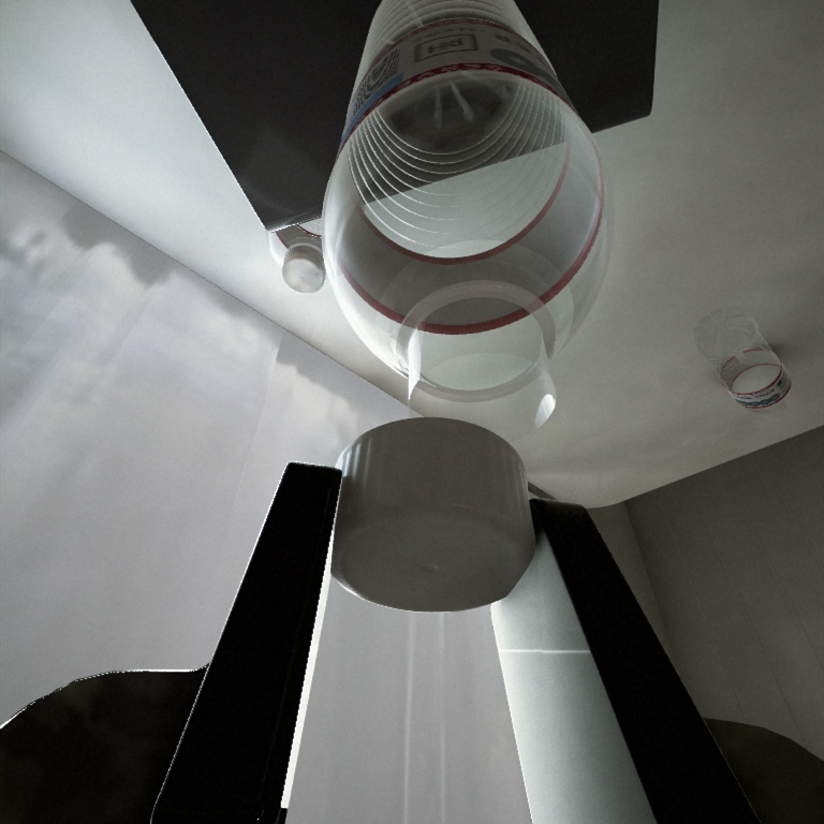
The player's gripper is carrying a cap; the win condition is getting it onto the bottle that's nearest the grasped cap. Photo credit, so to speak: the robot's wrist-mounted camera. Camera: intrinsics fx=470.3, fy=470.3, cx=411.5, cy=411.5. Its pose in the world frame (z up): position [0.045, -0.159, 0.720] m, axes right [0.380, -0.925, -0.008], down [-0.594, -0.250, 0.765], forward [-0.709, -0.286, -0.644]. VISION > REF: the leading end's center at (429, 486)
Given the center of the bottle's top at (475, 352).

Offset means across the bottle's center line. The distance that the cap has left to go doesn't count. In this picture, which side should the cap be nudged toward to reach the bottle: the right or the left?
It should be nudged toward the right.
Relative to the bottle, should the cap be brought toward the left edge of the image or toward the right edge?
It should be brought toward the right edge.
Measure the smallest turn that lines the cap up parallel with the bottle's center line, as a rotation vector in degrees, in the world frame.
[4, -6, 0]
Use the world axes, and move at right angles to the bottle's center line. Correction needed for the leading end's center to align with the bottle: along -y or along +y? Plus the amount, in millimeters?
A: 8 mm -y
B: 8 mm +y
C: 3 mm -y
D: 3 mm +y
A
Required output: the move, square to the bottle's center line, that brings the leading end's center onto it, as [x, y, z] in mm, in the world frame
[4.1, -7.7, 0.0]
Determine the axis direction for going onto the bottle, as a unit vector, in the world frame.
[0.00, 0.00, -1.00]
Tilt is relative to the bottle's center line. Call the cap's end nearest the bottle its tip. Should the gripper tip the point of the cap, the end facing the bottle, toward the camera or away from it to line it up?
Toward the camera
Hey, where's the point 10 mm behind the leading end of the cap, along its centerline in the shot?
(429, 548)
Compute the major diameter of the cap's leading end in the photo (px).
192
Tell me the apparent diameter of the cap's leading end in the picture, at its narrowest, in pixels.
121
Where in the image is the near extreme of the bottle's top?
(474, 284)
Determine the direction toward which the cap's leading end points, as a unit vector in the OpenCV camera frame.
[0.03, -0.68, 0.73]
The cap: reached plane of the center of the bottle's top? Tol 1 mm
No
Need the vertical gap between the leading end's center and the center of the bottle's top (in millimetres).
27
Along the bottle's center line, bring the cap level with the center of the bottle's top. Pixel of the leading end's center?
(426, 355)
